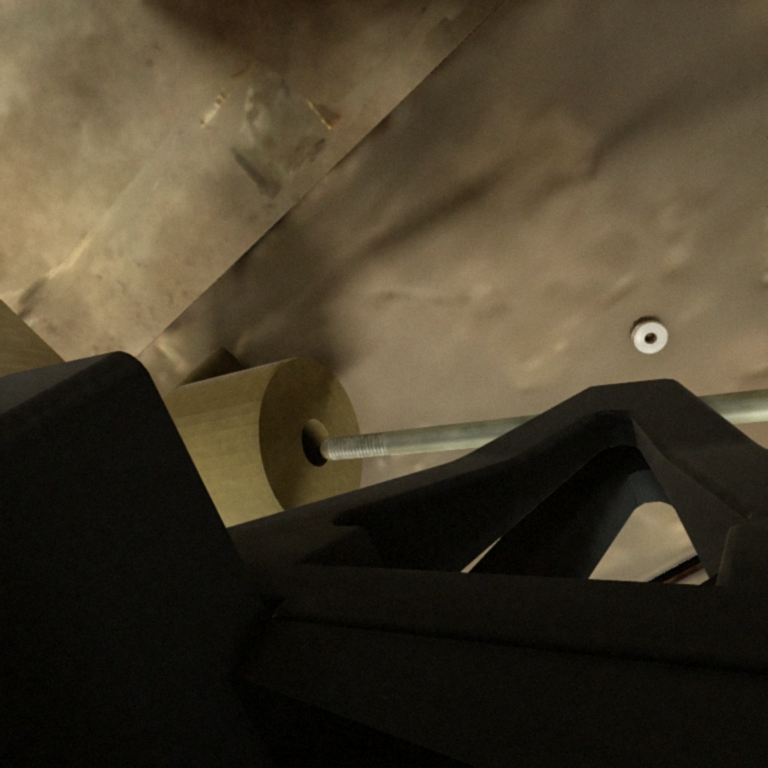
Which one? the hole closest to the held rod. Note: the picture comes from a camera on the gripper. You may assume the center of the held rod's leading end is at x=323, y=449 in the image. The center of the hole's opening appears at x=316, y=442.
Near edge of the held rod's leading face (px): x=316, y=451
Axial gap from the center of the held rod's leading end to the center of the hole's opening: 3.9 mm
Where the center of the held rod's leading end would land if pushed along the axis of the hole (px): x=307, y=452
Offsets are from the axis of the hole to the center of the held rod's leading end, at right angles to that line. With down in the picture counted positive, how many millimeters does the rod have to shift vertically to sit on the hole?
-1.7 mm
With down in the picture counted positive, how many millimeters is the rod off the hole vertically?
1.7 mm
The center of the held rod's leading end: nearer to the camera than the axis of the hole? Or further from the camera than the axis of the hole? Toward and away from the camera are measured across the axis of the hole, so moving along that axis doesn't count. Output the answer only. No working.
Nearer
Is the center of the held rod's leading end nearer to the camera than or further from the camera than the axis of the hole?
Nearer
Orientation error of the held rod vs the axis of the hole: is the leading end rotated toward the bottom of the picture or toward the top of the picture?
Up
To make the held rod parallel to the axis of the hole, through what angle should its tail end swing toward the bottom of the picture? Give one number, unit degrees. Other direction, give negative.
-3
